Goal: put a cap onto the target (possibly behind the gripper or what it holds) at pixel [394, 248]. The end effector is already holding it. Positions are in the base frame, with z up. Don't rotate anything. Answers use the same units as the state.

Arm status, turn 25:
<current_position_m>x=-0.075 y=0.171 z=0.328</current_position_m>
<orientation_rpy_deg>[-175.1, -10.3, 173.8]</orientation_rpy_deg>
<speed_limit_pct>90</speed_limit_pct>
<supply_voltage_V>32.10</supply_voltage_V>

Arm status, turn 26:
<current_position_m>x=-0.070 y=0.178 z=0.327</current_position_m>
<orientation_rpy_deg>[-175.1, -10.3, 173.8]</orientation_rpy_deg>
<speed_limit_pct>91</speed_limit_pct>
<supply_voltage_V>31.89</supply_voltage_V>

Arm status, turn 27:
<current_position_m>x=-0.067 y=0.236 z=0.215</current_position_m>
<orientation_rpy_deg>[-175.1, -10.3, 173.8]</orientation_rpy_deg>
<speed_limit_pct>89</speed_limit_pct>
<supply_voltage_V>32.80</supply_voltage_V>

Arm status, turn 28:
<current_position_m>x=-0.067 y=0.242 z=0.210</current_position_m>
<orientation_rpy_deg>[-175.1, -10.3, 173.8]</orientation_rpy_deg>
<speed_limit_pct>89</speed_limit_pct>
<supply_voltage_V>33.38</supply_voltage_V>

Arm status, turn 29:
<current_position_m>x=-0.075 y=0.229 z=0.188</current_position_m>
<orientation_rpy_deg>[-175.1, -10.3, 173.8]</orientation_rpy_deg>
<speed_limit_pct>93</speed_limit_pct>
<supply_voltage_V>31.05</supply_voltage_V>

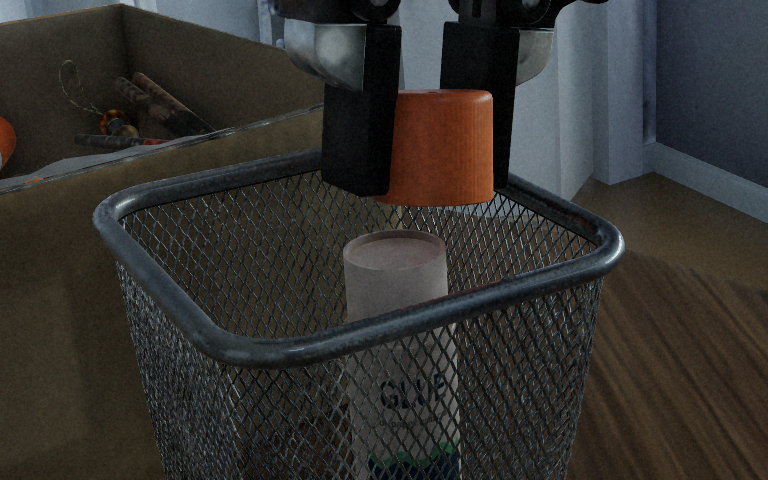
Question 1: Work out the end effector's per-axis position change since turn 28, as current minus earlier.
x=-0.008 y=-0.013 z=-0.022
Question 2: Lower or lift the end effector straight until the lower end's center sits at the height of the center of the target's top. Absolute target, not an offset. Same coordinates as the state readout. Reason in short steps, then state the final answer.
Now at x=-0.075 y=0.229 z=0.188
Move by x=0.000 y=0.000 z=-0.011
x: -0.075 + 0.000 = -0.075
y: 0.229 + 0.000 = 0.229
z: 0.188 - 0.011 = 0.177
=> x=-0.075 y=0.229 z=0.177
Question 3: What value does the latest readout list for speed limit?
93%
